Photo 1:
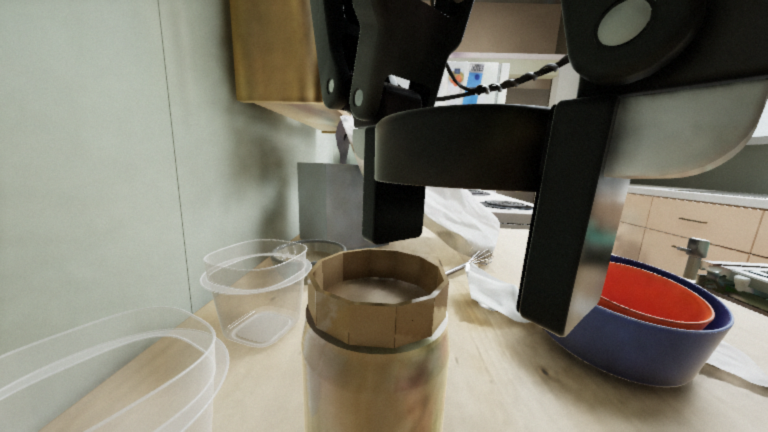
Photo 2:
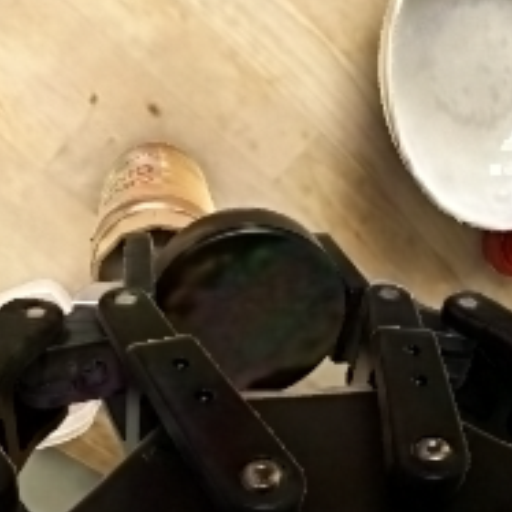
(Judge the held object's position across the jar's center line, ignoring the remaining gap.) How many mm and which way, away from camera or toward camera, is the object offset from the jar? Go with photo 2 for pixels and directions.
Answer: 7.9 mm toward the camera.

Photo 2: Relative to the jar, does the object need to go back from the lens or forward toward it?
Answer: Back from the lens, 7.9 mm.

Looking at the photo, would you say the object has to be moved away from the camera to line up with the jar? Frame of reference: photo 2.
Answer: Yes

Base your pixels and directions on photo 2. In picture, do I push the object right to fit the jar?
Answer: No

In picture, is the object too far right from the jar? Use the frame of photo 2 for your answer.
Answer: Yes

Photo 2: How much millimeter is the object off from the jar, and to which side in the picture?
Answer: 21.7 mm to the right
